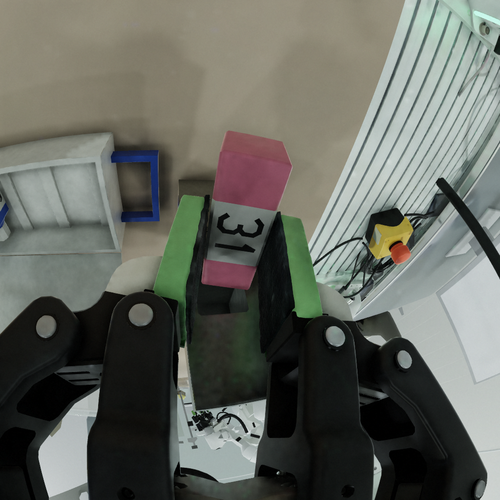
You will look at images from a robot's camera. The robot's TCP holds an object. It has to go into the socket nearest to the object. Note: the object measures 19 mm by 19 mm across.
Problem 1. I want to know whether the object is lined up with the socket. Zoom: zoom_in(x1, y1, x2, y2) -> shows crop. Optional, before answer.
zoom_in(70, 110, 340, 380)
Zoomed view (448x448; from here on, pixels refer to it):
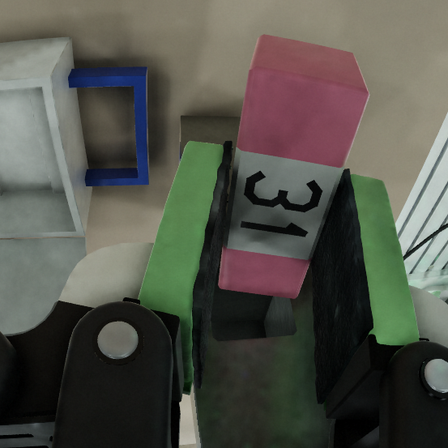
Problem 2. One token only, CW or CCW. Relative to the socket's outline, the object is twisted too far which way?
CW
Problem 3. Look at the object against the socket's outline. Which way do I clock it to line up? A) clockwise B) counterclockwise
B
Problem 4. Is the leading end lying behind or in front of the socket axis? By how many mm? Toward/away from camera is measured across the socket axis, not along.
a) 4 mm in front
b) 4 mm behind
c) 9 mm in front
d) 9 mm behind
d
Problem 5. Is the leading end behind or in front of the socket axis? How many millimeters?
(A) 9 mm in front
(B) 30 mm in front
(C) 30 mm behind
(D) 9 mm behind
D
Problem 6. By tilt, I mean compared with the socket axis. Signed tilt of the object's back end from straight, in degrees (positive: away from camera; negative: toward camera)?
+6°
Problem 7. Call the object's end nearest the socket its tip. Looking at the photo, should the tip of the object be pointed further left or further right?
It should be pointed further left.
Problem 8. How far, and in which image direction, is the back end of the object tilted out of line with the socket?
2° to the left
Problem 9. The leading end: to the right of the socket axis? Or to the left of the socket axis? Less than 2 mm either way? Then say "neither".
neither
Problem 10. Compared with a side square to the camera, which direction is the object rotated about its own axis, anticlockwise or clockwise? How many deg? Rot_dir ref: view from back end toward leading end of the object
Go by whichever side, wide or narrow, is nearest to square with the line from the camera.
7° anticlockwise
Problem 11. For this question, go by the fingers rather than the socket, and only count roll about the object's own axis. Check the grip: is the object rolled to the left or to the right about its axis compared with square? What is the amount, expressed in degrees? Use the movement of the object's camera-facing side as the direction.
0°
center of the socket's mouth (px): (250, 300)
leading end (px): (259, 266)
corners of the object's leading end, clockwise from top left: (226, 233), (296, 244), (297, 301), (217, 290)
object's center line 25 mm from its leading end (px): (277, 188)
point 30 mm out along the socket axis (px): (271, 222)
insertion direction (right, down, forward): [-0.23, 0.62, 0.75]
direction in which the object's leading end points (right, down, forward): [-0.22, 0.70, 0.68]
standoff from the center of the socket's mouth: 3 mm
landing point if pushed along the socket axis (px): (257, 272)
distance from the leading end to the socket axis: 9 mm
